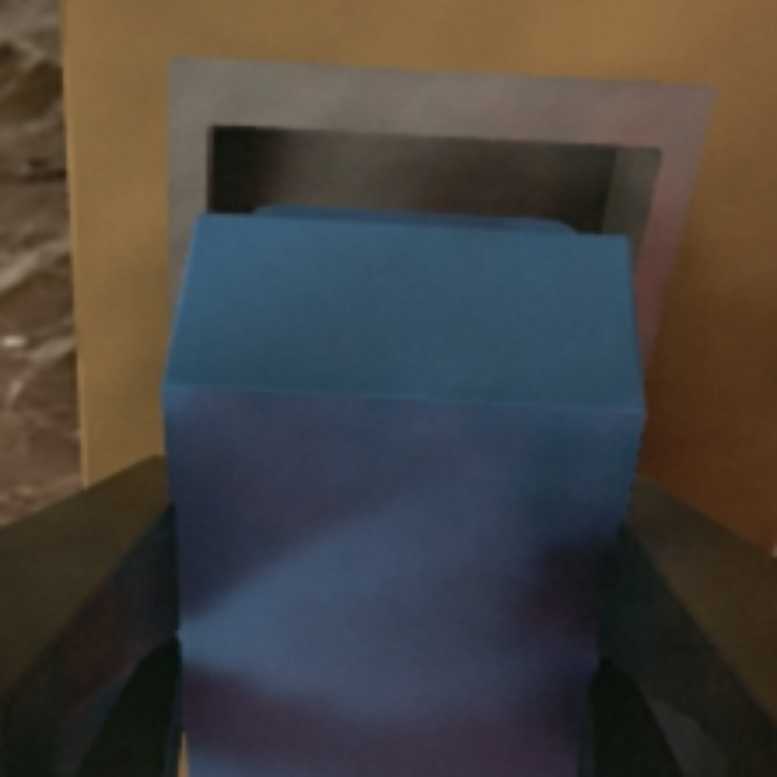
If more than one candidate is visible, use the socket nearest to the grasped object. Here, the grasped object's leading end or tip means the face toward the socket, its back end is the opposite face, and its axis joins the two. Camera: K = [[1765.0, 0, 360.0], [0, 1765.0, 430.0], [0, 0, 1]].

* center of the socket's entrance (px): (398, 453)
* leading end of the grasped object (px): (396, 483)
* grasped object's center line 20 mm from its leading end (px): (386, 665)
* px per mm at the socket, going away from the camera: 8.2
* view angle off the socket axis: 44 deg
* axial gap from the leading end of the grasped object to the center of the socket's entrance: 3.7 mm
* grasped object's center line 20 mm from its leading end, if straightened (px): (405, 665)
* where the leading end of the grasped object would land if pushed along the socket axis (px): (395, 453)
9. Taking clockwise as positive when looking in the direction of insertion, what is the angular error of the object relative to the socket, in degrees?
-3°
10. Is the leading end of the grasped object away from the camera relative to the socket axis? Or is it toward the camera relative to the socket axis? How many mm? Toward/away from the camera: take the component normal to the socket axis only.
0.0 mm
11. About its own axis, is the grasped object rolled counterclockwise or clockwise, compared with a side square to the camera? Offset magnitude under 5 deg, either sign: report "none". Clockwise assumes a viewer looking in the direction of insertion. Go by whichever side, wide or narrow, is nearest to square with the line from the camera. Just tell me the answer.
none
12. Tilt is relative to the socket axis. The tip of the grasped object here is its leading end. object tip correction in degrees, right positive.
-4
